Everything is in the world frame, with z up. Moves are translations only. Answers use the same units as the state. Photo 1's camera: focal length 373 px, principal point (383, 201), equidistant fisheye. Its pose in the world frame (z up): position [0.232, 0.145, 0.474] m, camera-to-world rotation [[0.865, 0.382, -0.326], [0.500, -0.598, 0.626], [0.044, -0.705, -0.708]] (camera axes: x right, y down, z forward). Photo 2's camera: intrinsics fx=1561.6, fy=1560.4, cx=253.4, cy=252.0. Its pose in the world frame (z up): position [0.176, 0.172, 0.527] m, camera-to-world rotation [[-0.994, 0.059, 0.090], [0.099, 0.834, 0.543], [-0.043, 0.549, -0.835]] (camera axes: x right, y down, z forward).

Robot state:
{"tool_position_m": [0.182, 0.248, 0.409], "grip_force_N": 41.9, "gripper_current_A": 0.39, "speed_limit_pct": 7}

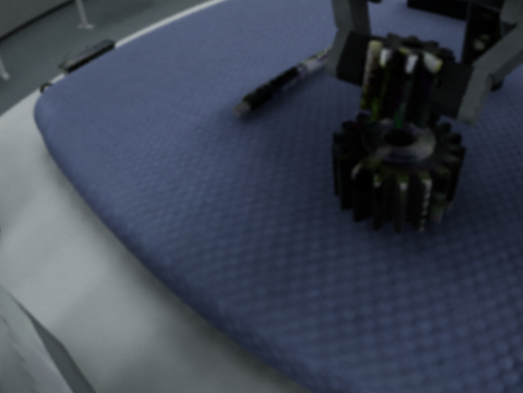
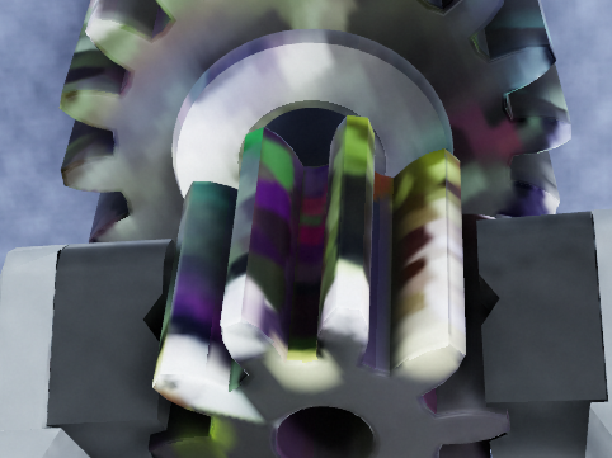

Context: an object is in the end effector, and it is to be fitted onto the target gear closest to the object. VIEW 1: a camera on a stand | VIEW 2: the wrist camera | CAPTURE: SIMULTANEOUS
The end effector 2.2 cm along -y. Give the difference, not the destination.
[0.000, -0.022, 0.000]

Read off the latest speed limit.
7%
